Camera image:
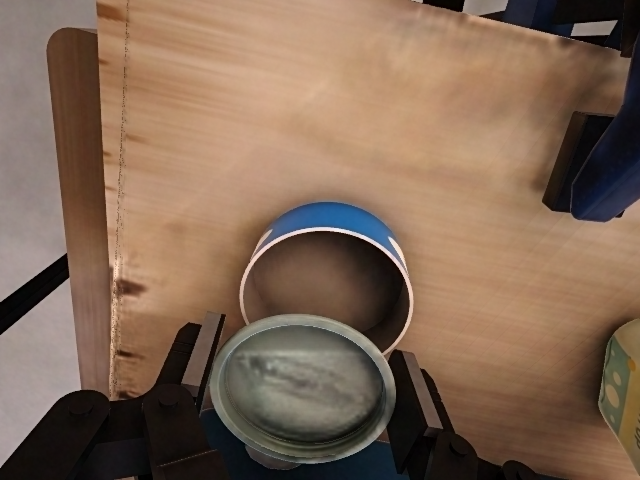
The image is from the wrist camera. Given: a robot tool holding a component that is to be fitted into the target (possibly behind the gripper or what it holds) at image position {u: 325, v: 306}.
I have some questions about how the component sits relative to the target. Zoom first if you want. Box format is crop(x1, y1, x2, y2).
crop(190, 140, 530, 480)
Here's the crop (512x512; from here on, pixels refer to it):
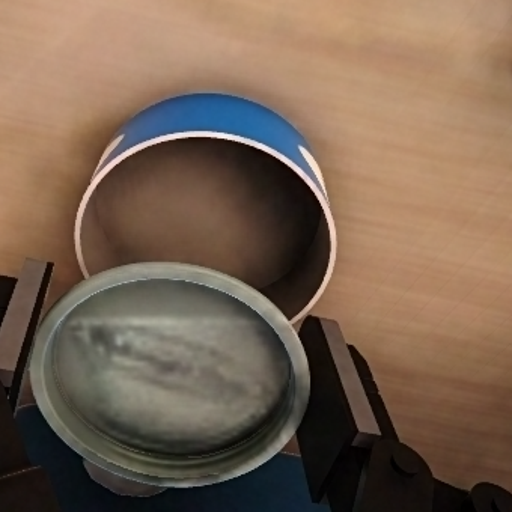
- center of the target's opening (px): (203, 250)
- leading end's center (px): (171, 361)
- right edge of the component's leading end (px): (285, 375)
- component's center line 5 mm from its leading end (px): (169, 376)
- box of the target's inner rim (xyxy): [79, 137, 331, 345]
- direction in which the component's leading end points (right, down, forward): [0.06, -0.38, 0.92]
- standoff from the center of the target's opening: 8.2 mm
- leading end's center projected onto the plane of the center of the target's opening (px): (174, 337)
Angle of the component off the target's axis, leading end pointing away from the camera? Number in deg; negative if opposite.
4
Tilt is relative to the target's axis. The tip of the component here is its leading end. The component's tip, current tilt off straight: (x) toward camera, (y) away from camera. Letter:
y
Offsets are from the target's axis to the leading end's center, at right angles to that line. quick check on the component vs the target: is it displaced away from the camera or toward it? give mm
away from the camera, 28.4 mm
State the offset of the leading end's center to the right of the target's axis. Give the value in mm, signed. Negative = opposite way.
-4.6
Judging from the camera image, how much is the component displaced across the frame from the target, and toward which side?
4.6 mm toward the left
